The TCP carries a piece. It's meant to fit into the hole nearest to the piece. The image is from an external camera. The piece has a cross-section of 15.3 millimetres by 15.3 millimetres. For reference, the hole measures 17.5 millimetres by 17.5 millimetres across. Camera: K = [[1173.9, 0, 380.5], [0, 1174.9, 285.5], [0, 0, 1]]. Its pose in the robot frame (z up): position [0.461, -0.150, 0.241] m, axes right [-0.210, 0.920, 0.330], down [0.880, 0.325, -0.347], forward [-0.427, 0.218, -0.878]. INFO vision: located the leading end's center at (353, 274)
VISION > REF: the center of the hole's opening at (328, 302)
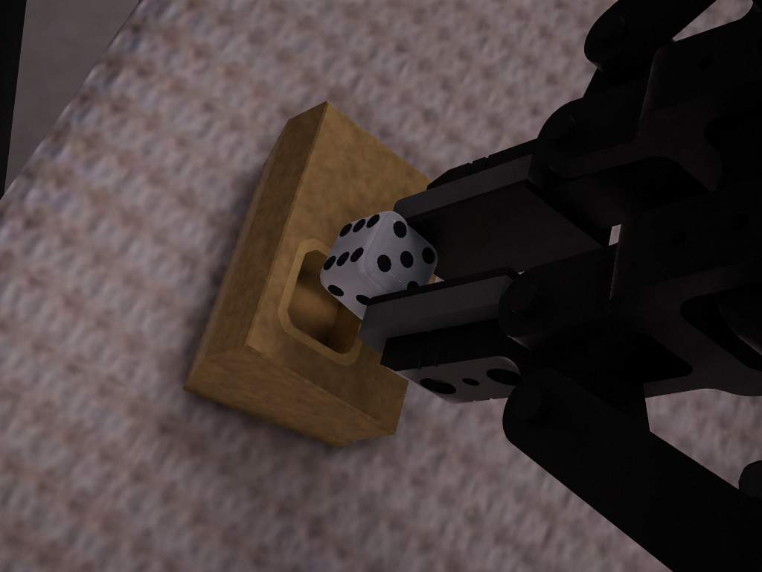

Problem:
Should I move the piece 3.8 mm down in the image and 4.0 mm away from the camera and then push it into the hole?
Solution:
Not yet. Twist the piece 8° counterclockwise, as seen from its tail end. Then make that move, and slide it straight in.
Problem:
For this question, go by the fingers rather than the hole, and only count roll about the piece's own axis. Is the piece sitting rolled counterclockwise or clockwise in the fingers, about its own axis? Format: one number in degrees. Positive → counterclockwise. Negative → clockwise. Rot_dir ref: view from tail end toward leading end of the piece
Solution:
-10
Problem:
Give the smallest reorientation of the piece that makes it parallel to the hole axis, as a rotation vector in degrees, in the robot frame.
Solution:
[0, -2, 1]
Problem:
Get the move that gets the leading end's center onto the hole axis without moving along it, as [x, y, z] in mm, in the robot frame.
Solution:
[0.4, 5.1, -2.1]
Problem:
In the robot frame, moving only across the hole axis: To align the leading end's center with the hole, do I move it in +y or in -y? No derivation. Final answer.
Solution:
+y
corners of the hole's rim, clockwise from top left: (308, 243), (370, 285), (349, 360), (283, 320)
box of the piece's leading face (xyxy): [311, 221, 392, 328]
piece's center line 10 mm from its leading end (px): (387, 264)
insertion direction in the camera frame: [-0.66, 0.19, 0.73]
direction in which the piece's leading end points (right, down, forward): [-0.65, 0.17, 0.74]
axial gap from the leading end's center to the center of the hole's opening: 13.7 mm
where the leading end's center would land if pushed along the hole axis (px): (308, 288)
